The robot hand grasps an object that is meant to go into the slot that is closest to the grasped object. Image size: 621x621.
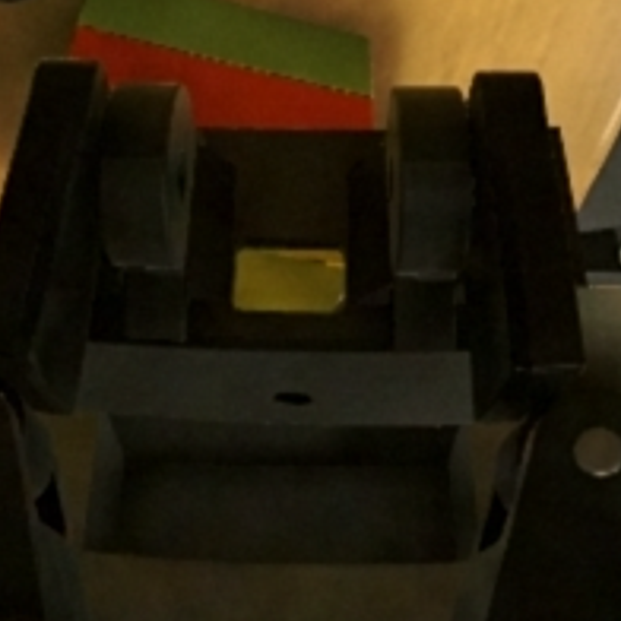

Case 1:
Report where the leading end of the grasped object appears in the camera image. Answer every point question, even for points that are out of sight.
[295, 326]
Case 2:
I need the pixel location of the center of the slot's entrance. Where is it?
[281, 484]
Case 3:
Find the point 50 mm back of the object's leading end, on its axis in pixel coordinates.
[285, 152]
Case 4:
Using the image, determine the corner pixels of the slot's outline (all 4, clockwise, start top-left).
[101, 400], [467, 405], [481, 560], [80, 553]
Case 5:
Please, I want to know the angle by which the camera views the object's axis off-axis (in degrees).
24 degrees
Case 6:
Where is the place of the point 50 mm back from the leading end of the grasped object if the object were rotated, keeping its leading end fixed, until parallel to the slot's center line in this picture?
[291, 114]
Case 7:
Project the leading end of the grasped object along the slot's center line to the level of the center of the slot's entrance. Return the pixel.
[298, 464]
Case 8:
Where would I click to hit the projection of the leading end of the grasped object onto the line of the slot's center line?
[274, 352]
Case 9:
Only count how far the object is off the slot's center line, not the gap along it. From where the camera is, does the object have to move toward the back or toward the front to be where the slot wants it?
front
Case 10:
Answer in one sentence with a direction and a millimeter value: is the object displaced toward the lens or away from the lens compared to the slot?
It is displaced 5 mm away from the lens.
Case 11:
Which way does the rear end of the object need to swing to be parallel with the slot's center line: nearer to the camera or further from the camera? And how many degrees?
Further, 7 degrees
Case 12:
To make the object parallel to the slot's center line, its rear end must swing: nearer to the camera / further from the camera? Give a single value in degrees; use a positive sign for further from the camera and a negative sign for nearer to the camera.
7
